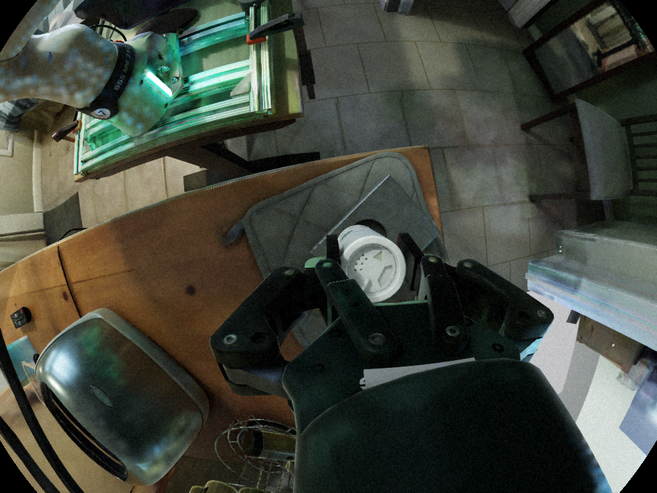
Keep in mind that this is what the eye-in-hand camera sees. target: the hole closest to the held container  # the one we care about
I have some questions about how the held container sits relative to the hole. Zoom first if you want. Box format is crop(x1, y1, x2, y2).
crop(280, 170, 400, 290)
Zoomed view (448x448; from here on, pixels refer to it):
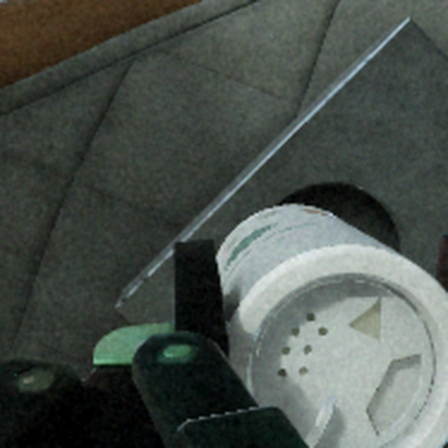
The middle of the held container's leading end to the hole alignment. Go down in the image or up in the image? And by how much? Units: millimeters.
Up, 2 mm
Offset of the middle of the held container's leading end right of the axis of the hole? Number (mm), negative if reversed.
-14
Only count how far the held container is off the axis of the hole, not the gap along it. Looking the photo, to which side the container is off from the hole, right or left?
Left
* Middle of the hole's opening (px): [332, 263]
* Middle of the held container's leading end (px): [293, 287]
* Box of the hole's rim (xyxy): [251, 182, 411, 343]
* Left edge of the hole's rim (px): [250, 263]
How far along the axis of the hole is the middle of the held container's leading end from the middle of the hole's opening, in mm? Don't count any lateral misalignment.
Can't tell exactly when looking along the axis: roughly 11 to 39 mm. A look from the side would settle it.
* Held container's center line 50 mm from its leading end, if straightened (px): [318, 325]
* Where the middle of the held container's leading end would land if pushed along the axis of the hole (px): [282, 271]
